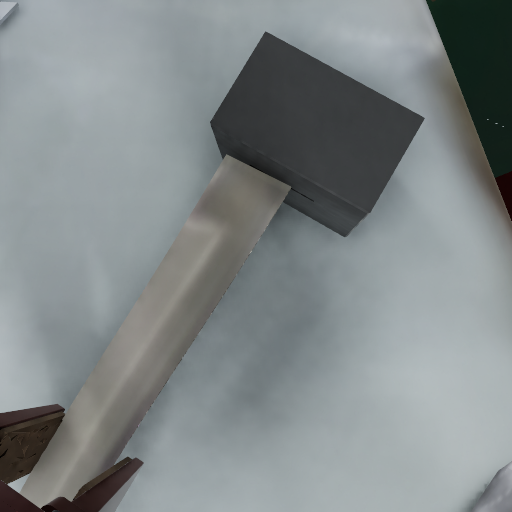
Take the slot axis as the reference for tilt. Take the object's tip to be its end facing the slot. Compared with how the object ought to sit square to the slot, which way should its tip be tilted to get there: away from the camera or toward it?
Away from the camera
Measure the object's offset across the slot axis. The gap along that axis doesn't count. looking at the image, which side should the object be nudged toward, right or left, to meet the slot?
right
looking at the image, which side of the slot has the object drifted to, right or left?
left
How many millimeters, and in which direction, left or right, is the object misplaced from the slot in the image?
9 mm, left
